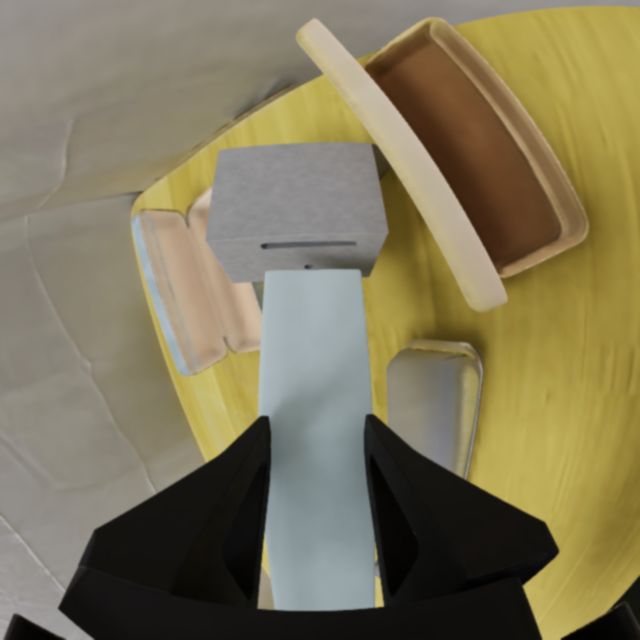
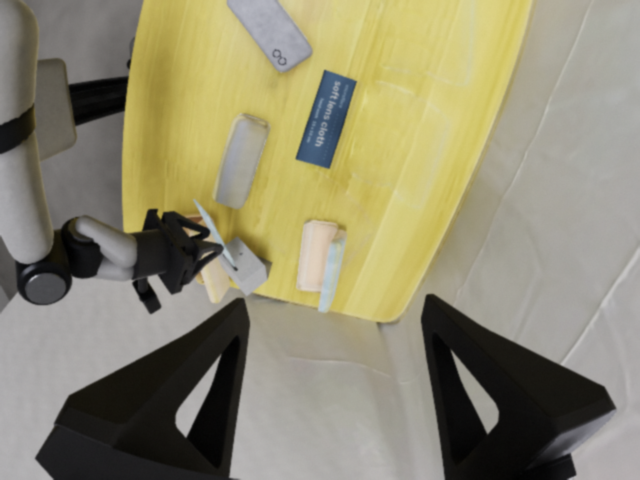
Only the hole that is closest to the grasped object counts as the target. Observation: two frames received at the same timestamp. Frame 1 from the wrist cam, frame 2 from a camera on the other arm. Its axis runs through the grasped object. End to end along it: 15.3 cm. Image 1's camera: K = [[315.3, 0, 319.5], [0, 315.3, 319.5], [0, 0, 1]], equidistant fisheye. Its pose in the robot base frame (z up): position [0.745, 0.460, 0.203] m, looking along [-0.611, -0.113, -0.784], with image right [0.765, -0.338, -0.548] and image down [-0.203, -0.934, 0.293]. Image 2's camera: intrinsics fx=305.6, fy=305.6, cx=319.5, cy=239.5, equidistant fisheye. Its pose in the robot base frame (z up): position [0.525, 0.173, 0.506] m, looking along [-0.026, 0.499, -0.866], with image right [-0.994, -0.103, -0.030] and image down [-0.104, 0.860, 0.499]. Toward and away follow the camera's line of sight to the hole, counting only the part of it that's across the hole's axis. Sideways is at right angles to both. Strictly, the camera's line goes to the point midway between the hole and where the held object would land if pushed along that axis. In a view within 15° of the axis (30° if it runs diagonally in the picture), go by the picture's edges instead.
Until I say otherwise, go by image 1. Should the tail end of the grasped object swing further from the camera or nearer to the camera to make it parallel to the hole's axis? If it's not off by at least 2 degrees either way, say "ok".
Further
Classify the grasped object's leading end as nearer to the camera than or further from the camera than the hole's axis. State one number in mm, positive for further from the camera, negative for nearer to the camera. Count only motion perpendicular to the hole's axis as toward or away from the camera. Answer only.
0.0
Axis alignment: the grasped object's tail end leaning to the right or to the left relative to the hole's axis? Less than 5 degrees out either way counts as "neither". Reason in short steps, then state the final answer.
Leading end at (313, 270)
50 mm back along its center line: (317, 386)
If it were straight, that would be at (319, 387)
The difference has a component of 2.7 px to the left
At about 2.57 px/mm, that's 2.7 / 2.57 = 1.1 mm
Its tail end leans asin(1.1 / 50) = 1° that way, so its leading end points to the right
So: neither
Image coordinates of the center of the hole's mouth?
(309, 243)
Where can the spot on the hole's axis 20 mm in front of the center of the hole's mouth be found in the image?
(310, 285)
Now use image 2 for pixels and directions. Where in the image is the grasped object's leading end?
(227, 257)
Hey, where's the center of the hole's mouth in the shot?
(229, 262)
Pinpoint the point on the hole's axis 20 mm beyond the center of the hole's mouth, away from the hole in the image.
(227, 256)
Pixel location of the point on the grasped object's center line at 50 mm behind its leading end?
(220, 244)
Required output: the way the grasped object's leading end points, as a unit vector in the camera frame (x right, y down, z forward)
[-0.03, 0.47, 0.88]
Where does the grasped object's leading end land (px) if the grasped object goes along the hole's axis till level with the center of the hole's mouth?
(229, 261)
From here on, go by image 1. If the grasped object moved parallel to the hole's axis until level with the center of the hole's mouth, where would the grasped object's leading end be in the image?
(312, 243)
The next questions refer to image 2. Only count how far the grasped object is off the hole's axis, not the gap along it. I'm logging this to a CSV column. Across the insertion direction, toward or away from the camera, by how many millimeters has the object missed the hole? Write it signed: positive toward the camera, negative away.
-1.4
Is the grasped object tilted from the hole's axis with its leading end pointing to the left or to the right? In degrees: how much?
Right, 5 degrees
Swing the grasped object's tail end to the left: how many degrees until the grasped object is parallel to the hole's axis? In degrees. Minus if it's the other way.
-5
